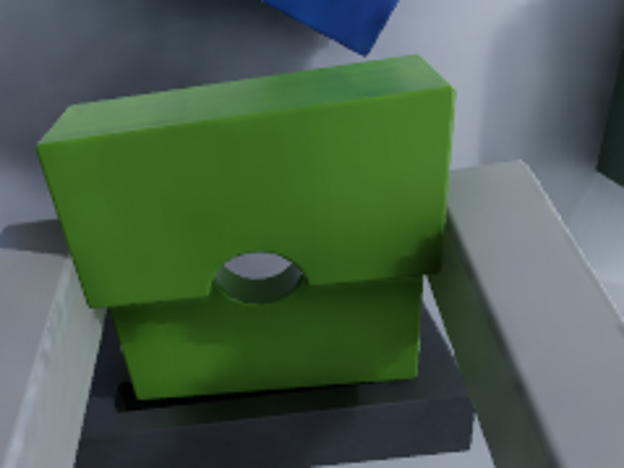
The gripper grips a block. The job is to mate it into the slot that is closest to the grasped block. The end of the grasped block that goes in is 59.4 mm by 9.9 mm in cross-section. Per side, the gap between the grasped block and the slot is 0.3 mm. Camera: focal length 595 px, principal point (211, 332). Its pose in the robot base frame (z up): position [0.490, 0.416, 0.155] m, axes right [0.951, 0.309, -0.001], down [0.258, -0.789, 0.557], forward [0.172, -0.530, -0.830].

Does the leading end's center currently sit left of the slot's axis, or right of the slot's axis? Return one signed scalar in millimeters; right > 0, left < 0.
+6
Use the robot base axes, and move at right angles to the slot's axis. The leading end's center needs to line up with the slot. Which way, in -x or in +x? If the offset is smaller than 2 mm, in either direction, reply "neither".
-x
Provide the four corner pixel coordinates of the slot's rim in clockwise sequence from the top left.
(118, 383), (380, 351), (392, 380), (111, 413)
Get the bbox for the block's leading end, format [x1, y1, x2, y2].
[136, 348, 418, 400]
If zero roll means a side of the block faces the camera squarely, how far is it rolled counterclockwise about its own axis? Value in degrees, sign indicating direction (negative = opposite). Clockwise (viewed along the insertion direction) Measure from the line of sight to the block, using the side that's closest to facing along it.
-3
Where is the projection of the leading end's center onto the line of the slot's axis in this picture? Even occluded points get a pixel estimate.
(247, 377)
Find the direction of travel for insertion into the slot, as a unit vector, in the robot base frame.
[0.45, -0.89, 0.00]
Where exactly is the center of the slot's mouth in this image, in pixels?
(247, 382)
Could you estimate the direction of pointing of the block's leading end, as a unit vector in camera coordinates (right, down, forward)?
[0.15, 0.80, 0.58]
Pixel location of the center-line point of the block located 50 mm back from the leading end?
(244, 150)
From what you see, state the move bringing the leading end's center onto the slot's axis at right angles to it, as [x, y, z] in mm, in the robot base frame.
[-4.9, -2.5, -0.2]
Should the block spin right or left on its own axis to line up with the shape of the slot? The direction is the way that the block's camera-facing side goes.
right
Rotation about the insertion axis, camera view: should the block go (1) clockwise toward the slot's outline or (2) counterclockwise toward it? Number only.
2
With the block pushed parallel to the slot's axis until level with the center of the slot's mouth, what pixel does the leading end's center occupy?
(272, 379)
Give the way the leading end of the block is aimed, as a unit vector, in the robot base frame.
[0.45, -0.89, -0.04]
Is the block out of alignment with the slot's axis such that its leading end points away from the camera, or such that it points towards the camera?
away
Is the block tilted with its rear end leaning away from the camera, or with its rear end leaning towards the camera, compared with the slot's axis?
towards
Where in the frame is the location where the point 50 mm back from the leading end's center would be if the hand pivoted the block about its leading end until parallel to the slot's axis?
(243, 146)
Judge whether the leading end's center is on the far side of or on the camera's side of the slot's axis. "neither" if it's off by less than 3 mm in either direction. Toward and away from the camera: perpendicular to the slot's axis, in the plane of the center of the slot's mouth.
neither
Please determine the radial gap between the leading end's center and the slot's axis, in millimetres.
6 mm
